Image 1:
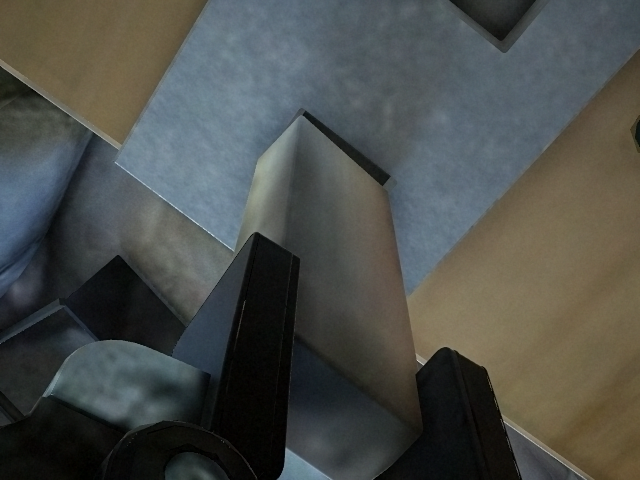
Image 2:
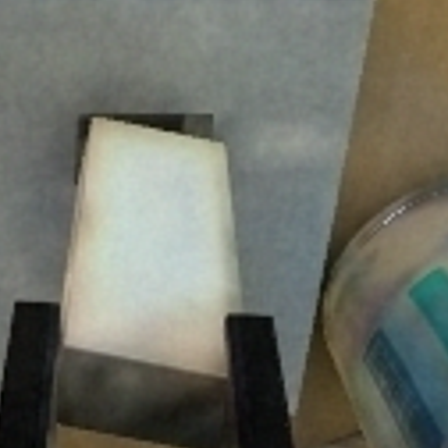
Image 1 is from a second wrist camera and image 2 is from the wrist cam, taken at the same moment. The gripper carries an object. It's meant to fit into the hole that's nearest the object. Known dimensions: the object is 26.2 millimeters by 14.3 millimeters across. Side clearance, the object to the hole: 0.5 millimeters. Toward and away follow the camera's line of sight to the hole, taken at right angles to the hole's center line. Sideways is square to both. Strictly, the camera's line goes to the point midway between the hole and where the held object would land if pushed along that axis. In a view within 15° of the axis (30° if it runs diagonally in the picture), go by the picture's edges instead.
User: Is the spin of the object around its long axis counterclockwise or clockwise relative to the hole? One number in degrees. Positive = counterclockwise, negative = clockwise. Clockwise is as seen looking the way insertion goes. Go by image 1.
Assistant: -7.7
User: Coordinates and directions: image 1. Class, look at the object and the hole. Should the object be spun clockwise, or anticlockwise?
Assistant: anticlockwise
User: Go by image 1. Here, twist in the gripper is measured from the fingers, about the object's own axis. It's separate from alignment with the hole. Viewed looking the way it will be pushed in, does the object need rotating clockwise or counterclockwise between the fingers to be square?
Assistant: counterclockwise
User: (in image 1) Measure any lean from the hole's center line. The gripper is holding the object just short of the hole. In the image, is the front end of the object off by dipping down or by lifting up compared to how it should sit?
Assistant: up
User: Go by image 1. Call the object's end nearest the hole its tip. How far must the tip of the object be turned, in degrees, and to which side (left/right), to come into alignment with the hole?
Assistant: 10.6 degrees, right
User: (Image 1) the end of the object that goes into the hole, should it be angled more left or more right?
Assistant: right
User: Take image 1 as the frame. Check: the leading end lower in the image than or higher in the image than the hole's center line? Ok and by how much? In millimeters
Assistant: higher, 0.3 mm
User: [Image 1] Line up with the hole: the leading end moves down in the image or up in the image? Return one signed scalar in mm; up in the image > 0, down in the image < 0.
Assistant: -0.3
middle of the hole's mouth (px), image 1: (330, 170)
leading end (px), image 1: (323, 176)
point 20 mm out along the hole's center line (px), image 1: (311, 198)
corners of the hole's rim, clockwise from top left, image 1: (301, 106), (398, 182), (357, 231), (263, 159)
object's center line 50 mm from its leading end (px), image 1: (319, 301)
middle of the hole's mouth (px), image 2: (143, 149)
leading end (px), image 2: (151, 161)
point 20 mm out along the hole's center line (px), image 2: (164, 195)
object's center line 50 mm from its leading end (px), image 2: (148, 302)
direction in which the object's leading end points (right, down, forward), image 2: [0.07, -0.53, 0.85]
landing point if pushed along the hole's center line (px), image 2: (145, 149)
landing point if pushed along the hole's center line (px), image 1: (328, 169)
